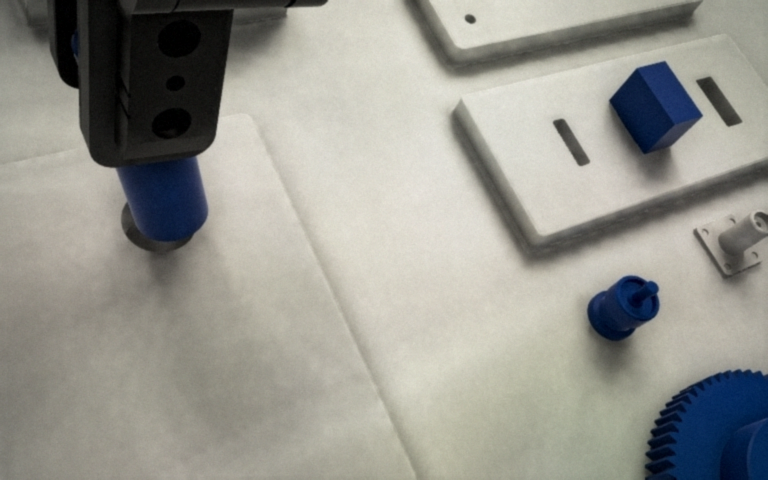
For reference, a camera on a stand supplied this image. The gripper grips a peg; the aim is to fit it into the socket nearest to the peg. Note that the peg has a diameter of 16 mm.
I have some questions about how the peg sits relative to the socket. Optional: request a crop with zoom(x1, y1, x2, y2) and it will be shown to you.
zoom(70, 120, 240, 290)
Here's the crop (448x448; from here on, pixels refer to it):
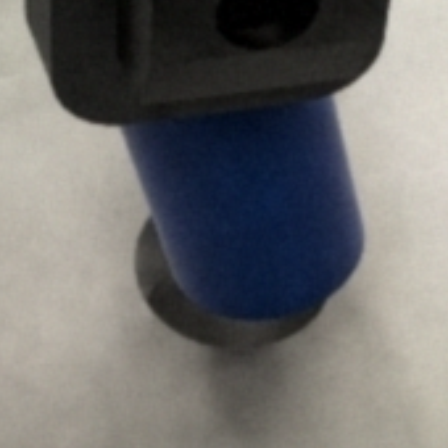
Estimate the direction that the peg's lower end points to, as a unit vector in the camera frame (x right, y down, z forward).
[-0.04, 0.60, 0.80]
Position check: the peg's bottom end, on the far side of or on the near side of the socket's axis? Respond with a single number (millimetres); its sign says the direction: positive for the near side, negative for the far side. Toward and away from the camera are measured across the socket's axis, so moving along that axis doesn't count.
+2
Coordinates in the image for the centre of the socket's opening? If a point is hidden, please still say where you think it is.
(236, 261)
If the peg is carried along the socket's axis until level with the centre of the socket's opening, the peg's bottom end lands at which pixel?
(265, 287)
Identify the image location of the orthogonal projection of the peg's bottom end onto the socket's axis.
(238, 220)
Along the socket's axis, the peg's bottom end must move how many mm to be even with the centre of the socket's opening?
7 mm
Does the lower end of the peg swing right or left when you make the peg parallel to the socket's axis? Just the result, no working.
left
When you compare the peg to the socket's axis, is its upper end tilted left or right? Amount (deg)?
left, 13°
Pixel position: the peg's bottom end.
(268, 247)
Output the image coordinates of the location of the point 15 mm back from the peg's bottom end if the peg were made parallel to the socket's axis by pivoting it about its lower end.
(275, 155)
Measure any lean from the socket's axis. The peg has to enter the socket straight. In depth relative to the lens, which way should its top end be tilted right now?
Toward the lens
